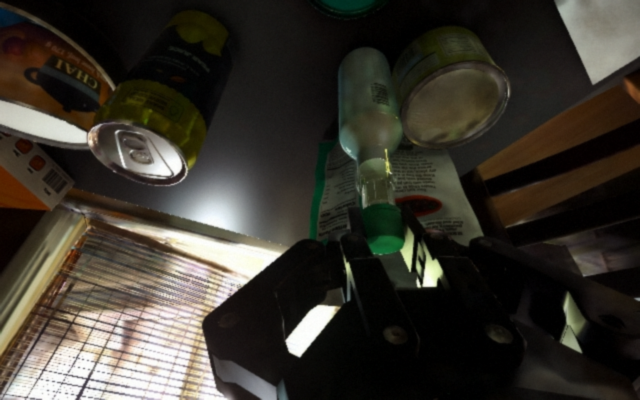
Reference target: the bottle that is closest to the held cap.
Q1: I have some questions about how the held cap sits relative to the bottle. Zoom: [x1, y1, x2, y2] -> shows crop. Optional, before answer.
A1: [330, 190, 430, 290]
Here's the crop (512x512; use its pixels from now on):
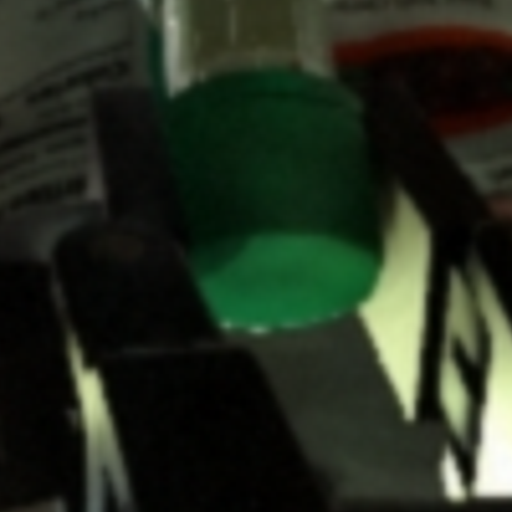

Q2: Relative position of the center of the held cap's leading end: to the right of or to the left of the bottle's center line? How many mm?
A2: 0.1 mm left

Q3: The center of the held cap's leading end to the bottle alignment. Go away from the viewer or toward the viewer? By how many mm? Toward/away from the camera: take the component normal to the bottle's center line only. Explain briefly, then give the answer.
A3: Leading end at (255, 128), bottle at (251, 95)
Gap along the axis ≈ 9.1 mm
Pushed straight on, it lands at (247, 63)
Its miss has a component of 32.2 px toward the viewer
Scale that way ≈ 4.69 px/mm
Offset = 32.2 / 4.69 = 6.9 mm
=> 6.9 mm away

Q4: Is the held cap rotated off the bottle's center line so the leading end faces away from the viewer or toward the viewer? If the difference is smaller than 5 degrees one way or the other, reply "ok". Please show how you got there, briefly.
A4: Leading end at (255, 128)
10 mm back along its center line: (264, 204)
If it were straight, that would be at (264, 204)
The difference has a component of 0.1 px away from the viewer
At about 4.48 px/mm, that's 0.1 / 4.48 = 0.0 mm
Its back end leans asin(0.0 / 10) = 0° that way
=> ok

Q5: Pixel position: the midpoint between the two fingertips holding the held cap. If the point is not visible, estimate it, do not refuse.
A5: (244, 162)

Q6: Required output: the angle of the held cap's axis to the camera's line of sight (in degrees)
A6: 58

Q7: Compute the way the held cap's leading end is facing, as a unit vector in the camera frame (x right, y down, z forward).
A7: [0.02, -0.81, 0.59]

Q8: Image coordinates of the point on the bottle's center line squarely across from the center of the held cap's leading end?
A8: (259, 159)
